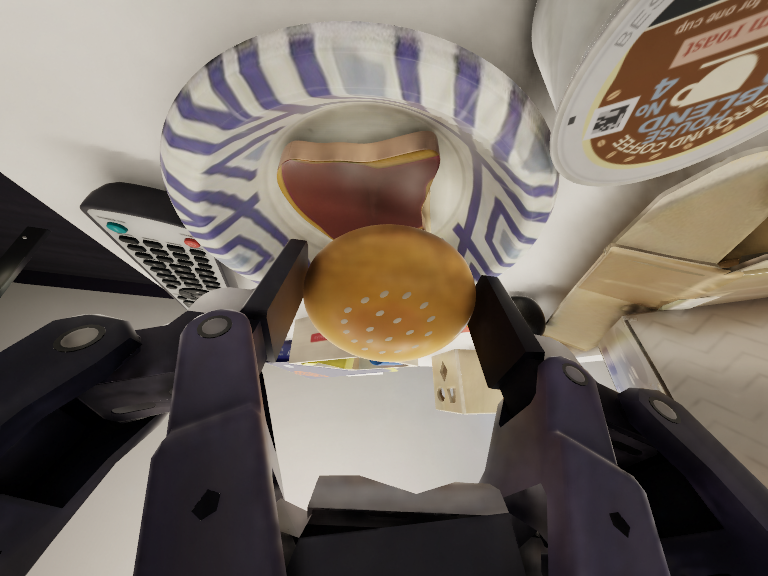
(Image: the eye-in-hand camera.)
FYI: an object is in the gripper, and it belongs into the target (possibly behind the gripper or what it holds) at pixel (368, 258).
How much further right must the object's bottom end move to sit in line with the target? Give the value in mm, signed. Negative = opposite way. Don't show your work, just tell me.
-9
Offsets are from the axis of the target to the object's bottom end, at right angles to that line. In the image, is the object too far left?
No
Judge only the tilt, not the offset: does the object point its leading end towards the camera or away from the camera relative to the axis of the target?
Away
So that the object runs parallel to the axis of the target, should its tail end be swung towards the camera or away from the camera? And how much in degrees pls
24° away
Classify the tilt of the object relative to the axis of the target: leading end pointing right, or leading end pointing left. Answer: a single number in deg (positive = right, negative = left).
2
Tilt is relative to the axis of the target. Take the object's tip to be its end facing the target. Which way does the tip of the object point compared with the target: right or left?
Right
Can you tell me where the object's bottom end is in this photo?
(388, 298)
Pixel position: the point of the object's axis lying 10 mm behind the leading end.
(388, 315)
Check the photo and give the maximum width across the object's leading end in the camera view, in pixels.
164
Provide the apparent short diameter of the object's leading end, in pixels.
121
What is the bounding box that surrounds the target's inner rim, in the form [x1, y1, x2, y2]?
[195, 95, 528, 306]
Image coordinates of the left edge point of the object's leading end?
(307, 295)
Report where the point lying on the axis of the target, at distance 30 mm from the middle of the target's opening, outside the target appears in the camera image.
(366, 319)
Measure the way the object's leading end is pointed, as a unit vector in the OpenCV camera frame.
[0.02, -0.67, 0.75]
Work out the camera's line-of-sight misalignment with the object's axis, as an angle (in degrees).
44
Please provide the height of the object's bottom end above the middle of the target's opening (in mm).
20
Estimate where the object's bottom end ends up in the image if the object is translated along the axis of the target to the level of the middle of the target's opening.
(388, 259)
